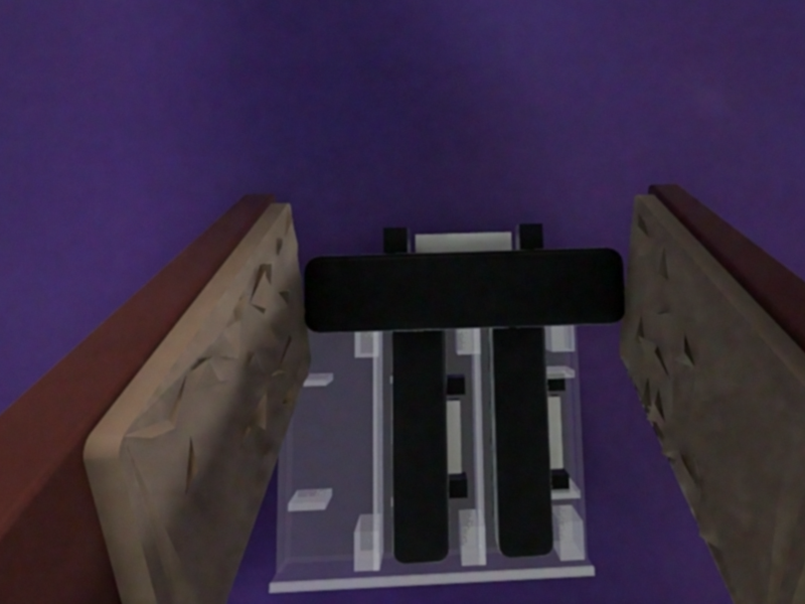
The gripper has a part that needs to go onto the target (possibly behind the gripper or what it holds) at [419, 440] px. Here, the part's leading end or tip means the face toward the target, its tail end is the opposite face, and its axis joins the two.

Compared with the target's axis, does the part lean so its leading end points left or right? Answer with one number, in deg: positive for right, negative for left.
3
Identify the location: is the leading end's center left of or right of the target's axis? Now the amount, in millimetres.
right, 6 mm
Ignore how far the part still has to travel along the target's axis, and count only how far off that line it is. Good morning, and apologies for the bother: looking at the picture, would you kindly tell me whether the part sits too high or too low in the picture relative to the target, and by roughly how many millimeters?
Too high, by 27 mm
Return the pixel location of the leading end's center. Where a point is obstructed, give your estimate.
(464, 277)
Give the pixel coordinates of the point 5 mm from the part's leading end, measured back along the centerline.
(464, 277)
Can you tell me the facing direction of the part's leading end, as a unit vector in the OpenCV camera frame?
[-0.01, 0.11, 0.99]
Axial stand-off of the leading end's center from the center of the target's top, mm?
Can't tell exactly from nearly end-on: roughly 17 to 28 mm. A side view would help.
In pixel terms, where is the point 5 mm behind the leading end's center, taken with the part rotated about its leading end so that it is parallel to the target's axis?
(466, 276)
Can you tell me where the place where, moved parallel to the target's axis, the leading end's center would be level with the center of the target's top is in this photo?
(455, 282)
